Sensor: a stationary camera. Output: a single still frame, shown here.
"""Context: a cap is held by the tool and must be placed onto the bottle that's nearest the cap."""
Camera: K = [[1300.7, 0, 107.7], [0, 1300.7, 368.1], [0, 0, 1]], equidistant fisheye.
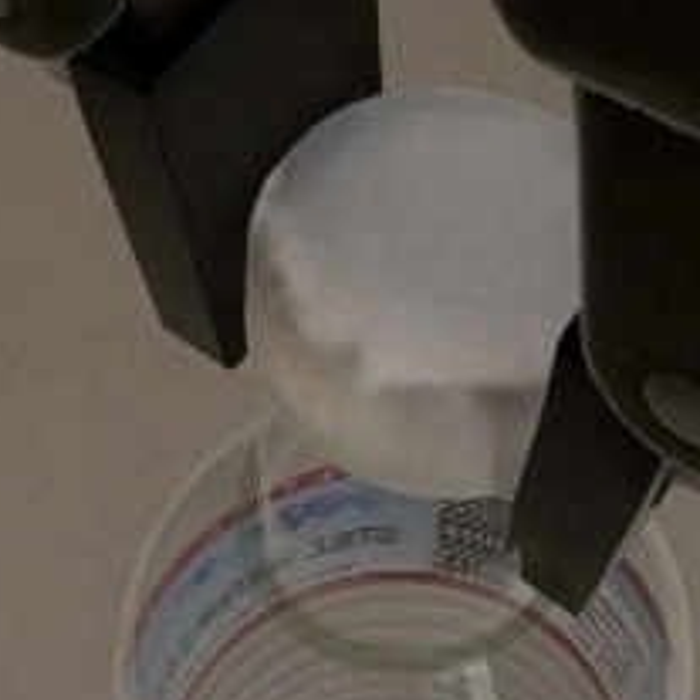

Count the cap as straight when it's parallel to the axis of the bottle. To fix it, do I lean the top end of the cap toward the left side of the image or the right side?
Left side
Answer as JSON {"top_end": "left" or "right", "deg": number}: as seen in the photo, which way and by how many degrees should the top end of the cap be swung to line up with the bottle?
{"top_end": "left", "deg": 4}
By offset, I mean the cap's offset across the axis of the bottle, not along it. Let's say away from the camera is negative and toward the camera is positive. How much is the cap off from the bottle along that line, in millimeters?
-7.8 mm
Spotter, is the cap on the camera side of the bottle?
No
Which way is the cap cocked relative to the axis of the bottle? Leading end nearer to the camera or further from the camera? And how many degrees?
further, 2°
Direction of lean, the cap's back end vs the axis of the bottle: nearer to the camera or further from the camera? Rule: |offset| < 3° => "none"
none
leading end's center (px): (441, 326)
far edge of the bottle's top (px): (417, 310)
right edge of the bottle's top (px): (569, 444)
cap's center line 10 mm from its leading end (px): (456, 241)
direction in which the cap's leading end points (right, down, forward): [0.11, 0.53, 0.84]
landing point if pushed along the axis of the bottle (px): (440, 349)
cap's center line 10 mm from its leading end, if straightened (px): (444, 236)
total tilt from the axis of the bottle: 5°
